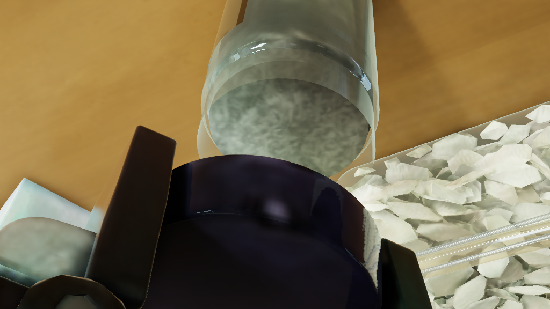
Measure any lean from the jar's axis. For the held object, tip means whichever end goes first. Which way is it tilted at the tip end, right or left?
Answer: right

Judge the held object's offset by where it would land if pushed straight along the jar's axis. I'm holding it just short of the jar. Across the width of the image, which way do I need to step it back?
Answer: To the right.

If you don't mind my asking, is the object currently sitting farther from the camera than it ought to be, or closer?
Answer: closer
